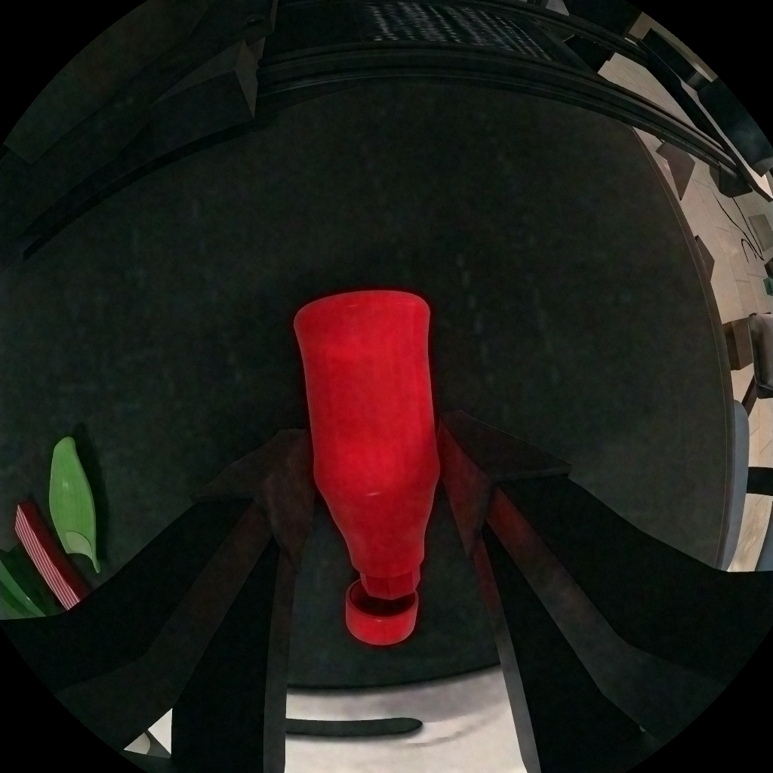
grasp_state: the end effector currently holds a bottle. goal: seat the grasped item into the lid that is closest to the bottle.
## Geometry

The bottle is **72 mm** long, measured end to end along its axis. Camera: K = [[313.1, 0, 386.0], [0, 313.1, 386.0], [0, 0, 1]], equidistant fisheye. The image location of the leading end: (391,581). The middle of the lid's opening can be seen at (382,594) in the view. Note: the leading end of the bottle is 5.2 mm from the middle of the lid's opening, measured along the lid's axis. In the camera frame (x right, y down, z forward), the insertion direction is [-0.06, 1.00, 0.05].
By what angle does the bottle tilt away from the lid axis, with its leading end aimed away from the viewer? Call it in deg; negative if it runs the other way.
1
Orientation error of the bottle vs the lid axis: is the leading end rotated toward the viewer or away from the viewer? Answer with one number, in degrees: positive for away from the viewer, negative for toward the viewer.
1
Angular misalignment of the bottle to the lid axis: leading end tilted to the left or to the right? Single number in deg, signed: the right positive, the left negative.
9
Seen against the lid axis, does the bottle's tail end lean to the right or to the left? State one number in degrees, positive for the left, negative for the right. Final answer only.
9
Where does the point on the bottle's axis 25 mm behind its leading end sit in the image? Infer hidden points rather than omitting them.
(381,502)
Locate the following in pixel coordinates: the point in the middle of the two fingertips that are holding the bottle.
(373,441)
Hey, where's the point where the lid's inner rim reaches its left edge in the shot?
(351,592)
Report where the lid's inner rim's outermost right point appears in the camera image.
(413,596)
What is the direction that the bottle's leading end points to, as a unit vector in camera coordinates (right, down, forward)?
[0.10, 0.99, 0.06]
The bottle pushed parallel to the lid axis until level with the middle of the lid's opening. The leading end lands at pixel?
(389,595)
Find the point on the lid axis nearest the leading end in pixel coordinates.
(383,581)
